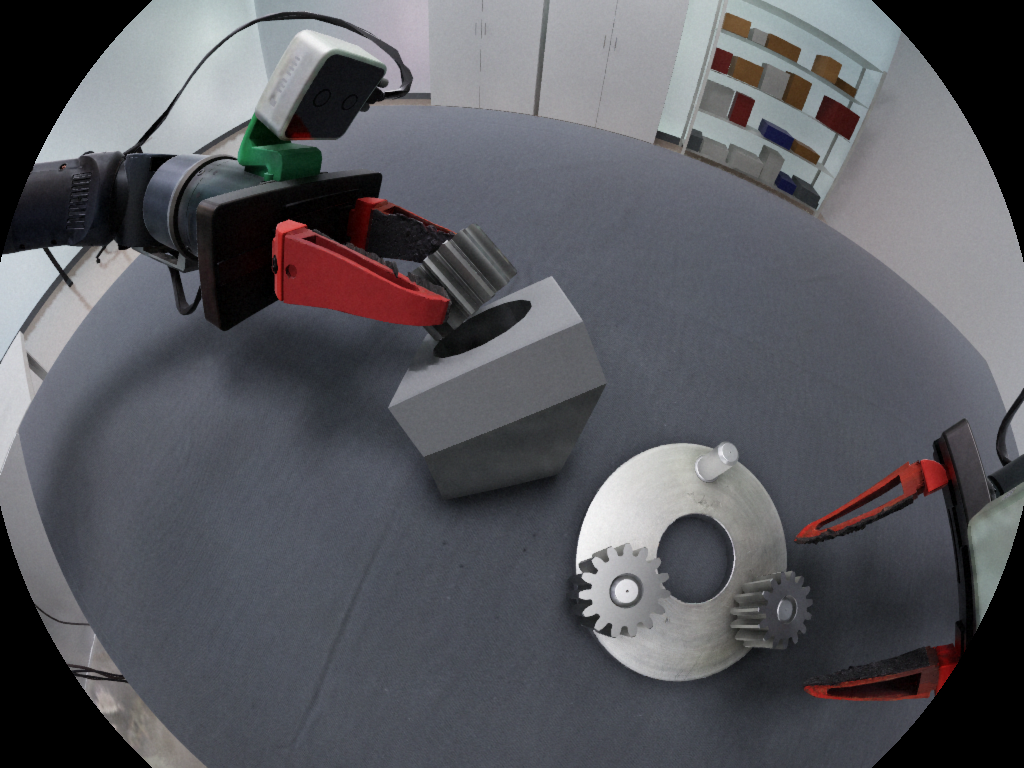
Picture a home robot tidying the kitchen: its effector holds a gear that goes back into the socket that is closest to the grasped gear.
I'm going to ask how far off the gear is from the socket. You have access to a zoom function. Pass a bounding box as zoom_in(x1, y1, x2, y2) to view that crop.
zoom_in(390, 250, 570, 430)
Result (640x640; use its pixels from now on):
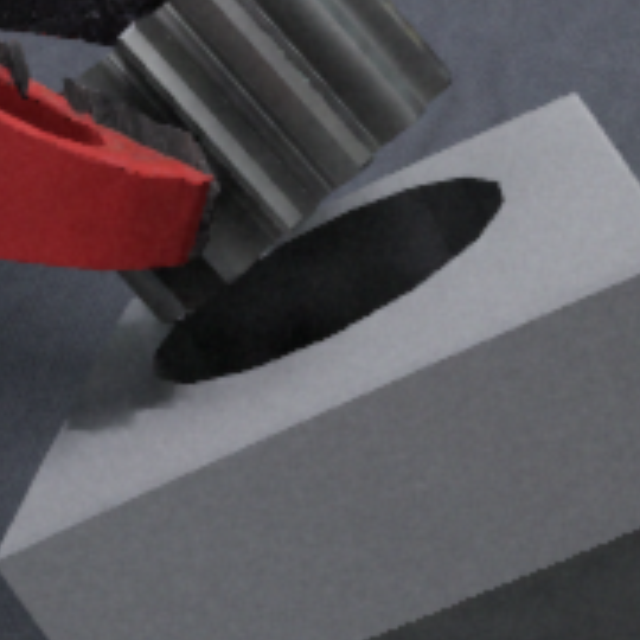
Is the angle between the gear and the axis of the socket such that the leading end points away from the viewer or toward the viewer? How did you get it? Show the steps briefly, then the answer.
If it were straight, the gear would be seen about 78° from end-on
It's seen about 86° from end-on
Its rear end leans 86 - 78 = 8° away from the viewer, so its leading end points toward the viewer
Final answer: Toward
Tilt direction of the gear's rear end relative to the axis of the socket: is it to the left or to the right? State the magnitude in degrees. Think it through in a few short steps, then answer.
Leading end at (307,197)
20 mm back along its center line: (189,64)
If it were straight, that would be at (224,40)
The difference has a component of 42.6 px to the left
At about 9.22 px/mm, that's 42.6 / 9.22 = 4.6 mm
Its rear end leans asin(4.6 / 20) = 13° that way, so its leading end points to the right
Final answer: Left, 13°
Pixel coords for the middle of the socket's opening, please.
(323,272)
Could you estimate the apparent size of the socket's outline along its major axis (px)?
393 px
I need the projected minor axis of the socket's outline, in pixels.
104 px
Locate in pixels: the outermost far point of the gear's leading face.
(304,184)
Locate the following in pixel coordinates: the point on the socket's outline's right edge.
(498,182)
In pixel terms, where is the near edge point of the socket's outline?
(350,326)
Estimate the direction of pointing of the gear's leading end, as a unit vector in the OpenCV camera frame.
[0.64, 0.71, 0.30]
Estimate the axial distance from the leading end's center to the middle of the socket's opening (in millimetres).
9.0 mm
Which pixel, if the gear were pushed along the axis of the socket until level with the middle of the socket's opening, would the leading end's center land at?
(343,266)
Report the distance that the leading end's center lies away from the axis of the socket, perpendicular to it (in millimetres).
2.8 mm
